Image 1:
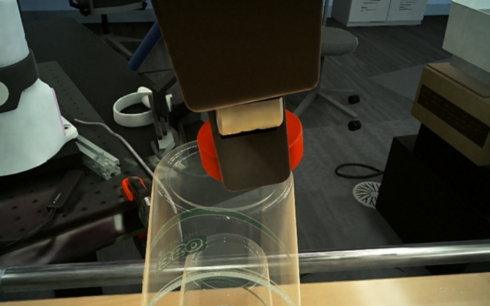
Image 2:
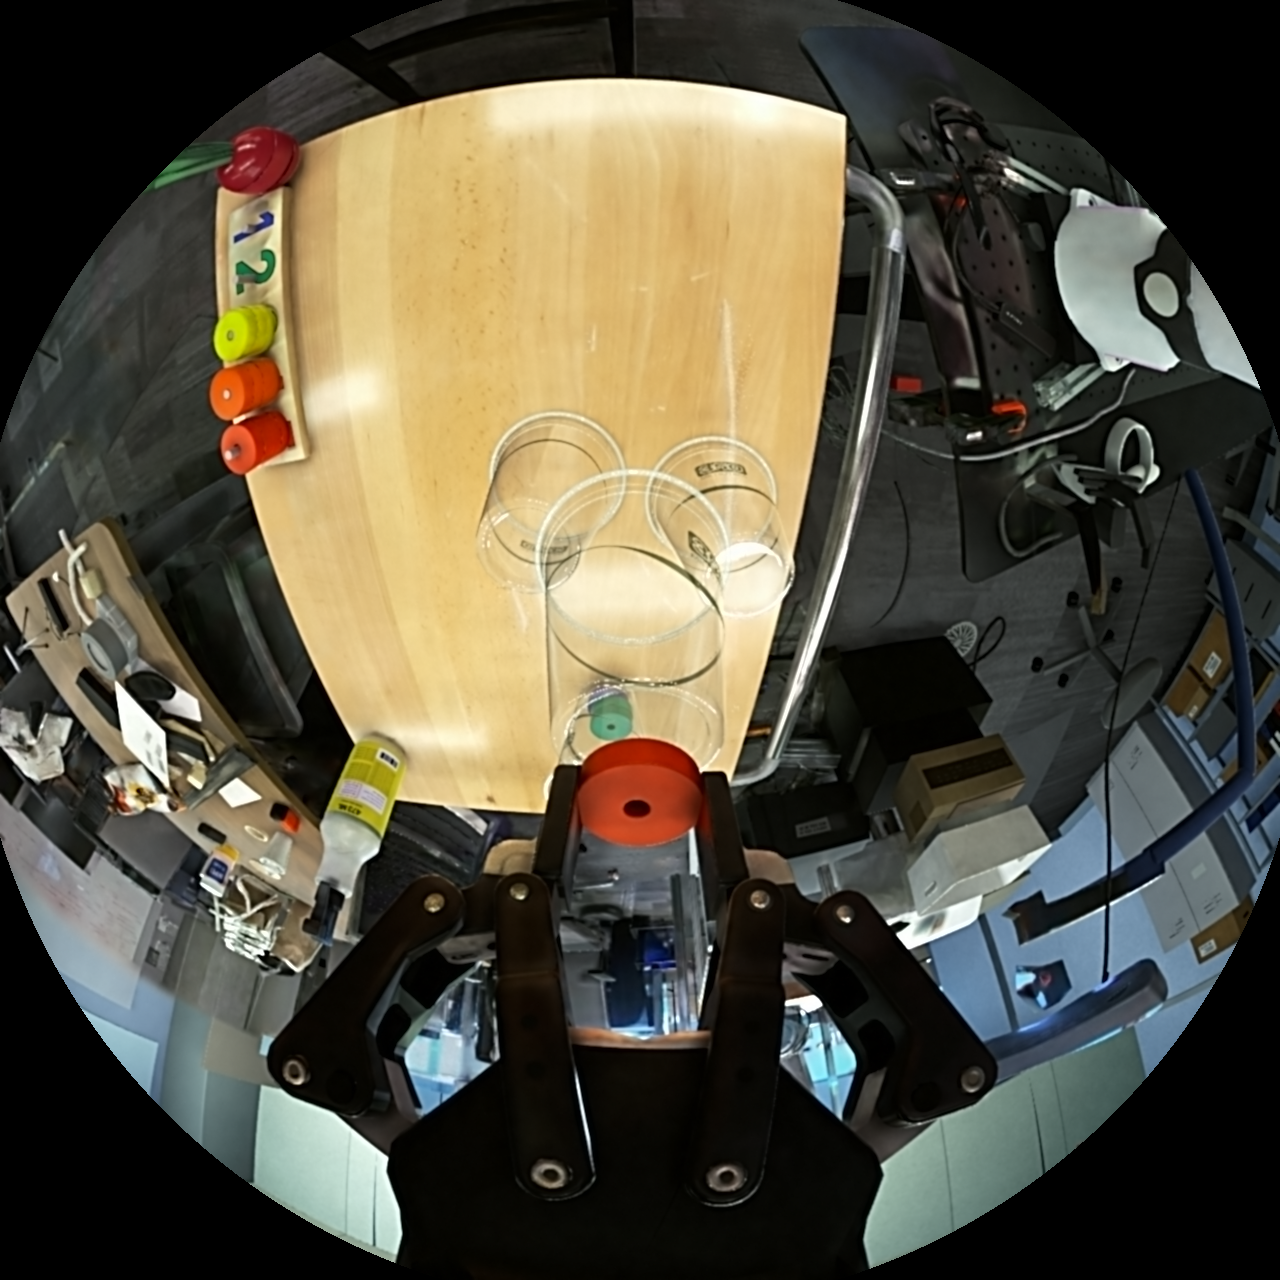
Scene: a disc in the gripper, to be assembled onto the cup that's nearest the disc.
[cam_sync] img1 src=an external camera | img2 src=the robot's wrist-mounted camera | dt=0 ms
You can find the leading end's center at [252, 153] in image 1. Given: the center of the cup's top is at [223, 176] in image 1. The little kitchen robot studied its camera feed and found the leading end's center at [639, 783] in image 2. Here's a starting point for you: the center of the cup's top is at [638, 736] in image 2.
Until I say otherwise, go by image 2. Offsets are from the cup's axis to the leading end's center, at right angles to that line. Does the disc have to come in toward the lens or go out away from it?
in
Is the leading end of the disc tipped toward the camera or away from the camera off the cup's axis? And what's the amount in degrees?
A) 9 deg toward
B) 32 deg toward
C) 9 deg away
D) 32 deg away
C
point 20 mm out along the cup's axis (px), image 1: [224, 129]
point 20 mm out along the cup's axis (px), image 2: [640, 793]
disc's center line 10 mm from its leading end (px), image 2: [639, 808]
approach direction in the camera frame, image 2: [-0.03, -0.61, 0.79]
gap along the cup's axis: 9.7 mm
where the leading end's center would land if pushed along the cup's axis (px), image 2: [638, 757]
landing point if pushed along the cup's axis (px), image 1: [250, 175]
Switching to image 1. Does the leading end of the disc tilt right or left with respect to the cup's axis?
right
